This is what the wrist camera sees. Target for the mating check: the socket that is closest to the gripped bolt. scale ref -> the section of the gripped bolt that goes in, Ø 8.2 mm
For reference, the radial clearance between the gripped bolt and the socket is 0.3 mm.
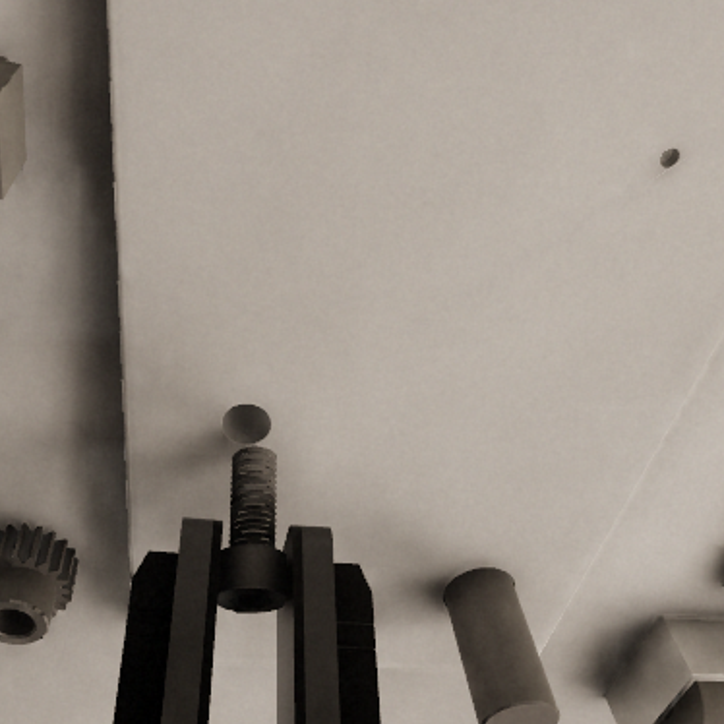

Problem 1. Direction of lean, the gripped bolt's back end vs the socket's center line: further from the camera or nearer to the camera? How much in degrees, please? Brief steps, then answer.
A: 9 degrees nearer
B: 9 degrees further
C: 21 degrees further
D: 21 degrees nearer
Leading end at (254, 457)
20 mm back along its center line: (252, 556)
If it were straight, that would be at (256, 531)
The difference has a component of 30.7 px further from the camera
At about 4.2 px/mm, that's 30.7 / 4.2 = 7.3 mm
Its back end leans asin(7.3 / 20) = 21° that way, so its leading end points nearer to the camera
=> C
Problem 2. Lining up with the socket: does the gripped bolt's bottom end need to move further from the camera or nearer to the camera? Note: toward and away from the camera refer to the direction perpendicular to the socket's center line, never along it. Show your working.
Leading end at (254, 457), socket at (246, 424)
Gap along the axis ≈ 5.7 mm
Pushed straight in, it lands at (253, 438)
Its miss has a component of 13.7 px further from the camera
Scale that way ≈ 4.33 px/mm
Offset = 13.7 / 4.33 = 3.2 mm
=> nearer
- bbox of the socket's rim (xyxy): [222, 405, 269, 444]
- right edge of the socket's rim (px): (270, 424)
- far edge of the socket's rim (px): (246, 444)
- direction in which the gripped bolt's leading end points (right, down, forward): [0.00, -0.91, 0.41]
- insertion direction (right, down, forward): [-0.05, -0.70, 0.71]
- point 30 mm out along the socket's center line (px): (248, 536)
